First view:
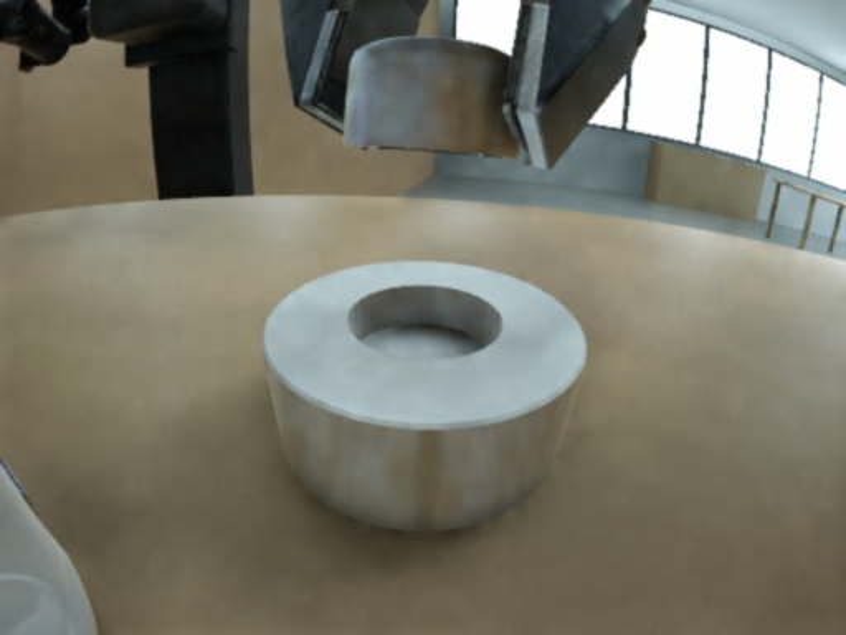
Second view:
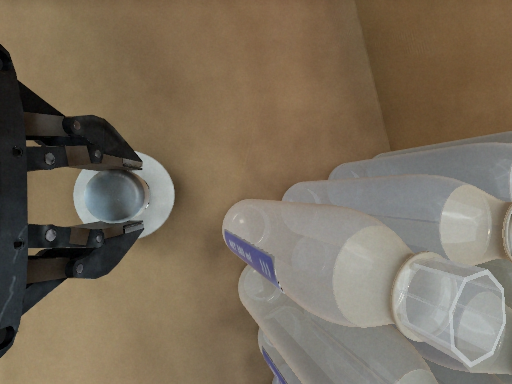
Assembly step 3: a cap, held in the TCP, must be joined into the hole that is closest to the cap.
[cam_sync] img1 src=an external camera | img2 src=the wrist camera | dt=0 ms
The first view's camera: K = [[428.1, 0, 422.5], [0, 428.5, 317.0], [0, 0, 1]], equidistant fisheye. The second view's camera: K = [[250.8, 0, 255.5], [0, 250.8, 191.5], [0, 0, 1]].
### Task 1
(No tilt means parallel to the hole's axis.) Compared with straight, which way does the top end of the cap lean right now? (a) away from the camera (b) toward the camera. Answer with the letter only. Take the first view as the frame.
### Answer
a
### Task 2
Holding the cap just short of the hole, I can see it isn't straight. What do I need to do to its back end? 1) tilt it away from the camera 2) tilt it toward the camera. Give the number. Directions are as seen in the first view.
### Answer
2
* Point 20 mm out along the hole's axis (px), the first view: (428, 225)
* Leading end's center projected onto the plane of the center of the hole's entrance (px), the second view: (128, 195)
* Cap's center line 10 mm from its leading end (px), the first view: (434, 98)
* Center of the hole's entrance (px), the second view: (127, 195)
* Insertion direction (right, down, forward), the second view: [-0.36, 0.00, 0.93]
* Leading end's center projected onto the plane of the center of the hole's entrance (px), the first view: (424, 318)
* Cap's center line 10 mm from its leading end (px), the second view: (117, 195)
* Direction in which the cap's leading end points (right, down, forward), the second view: [-0.25, 0.00, 0.97]
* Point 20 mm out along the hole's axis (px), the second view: (123, 195)
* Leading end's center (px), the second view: (122, 195)
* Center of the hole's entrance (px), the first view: (425, 316)
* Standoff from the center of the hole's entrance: 35 mm
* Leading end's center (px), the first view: (430, 150)
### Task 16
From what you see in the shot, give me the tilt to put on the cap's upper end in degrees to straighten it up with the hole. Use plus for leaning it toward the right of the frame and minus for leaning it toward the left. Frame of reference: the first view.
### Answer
-3°
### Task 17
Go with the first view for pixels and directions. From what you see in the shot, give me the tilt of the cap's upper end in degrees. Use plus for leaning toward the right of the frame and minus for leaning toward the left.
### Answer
3°
